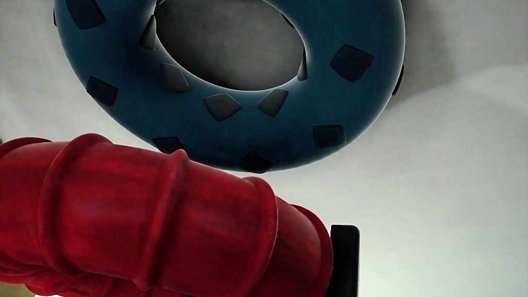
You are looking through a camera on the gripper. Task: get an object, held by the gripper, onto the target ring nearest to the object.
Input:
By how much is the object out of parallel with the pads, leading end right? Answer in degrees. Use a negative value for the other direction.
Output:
4
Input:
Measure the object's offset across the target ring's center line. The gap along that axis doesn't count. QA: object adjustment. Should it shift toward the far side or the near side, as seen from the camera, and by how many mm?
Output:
Near side, 25.5 mm
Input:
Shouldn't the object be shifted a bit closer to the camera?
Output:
Yes
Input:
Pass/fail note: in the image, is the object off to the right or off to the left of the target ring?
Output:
Off to the left
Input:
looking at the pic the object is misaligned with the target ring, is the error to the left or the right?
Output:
to the left
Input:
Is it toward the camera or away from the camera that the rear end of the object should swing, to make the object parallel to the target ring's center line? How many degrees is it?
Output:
toward, 14°
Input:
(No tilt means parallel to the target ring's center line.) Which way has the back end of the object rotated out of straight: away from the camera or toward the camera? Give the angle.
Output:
Away from the camera, 14°
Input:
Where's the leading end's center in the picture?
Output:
(169, 201)
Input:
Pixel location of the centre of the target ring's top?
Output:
(214, 81)
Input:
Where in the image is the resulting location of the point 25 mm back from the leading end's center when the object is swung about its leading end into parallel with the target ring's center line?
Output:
(139, 286)
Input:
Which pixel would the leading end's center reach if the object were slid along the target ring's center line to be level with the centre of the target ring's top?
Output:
(191, 136)
